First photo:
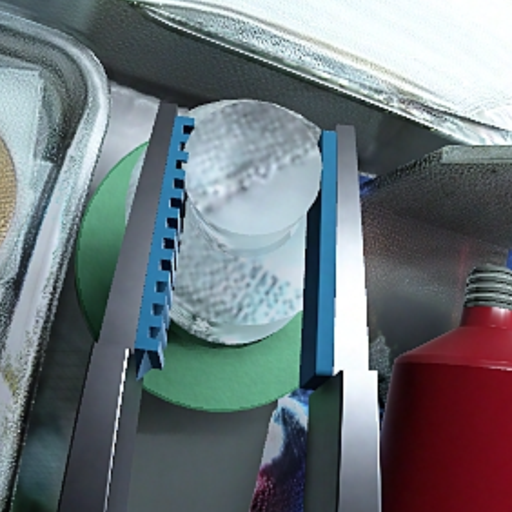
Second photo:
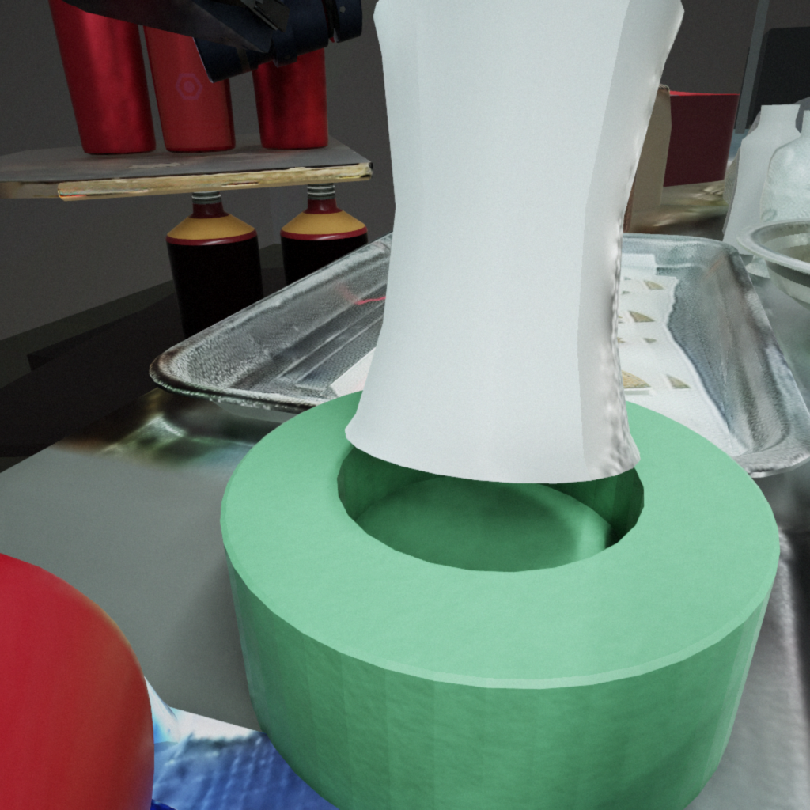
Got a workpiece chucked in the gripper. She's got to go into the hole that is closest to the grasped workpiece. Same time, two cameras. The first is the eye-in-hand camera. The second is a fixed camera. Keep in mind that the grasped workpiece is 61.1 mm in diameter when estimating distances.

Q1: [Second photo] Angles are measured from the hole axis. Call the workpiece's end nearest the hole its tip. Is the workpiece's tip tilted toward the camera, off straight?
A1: Yes.
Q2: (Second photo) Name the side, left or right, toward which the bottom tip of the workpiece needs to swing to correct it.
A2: right
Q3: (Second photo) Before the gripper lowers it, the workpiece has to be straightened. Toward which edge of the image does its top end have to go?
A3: Left
